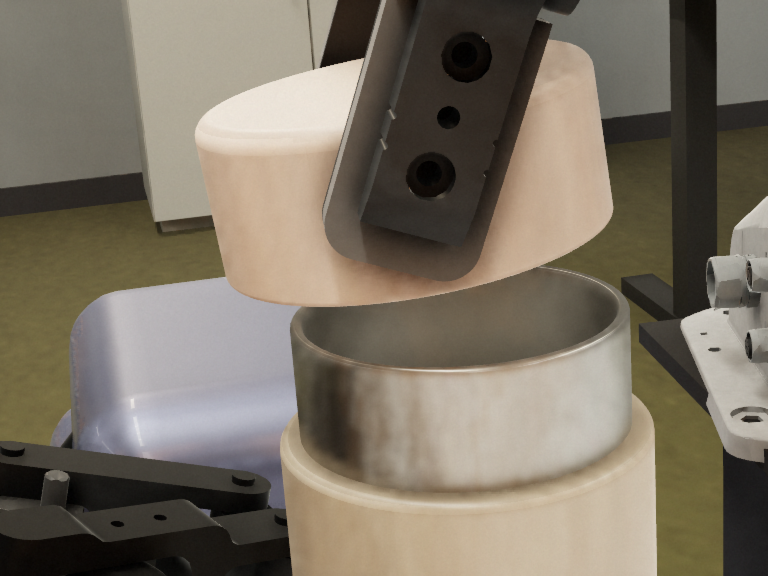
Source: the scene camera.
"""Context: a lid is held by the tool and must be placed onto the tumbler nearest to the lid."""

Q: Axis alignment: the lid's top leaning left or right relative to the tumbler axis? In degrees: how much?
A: 6° left

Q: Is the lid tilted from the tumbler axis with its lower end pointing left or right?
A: right
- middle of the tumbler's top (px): (458, 309)
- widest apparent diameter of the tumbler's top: 342 px
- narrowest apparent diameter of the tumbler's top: 108 px
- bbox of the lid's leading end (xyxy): [226, 181, 613, 308]
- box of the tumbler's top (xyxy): [289, 260, 629, 369]
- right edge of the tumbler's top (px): (629, 298)
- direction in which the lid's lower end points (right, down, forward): [0.18, 0.94, 0.30]
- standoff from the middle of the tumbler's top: 12.9 mm
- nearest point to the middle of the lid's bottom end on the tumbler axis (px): (453, 235)
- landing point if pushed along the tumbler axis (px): (423, 312)
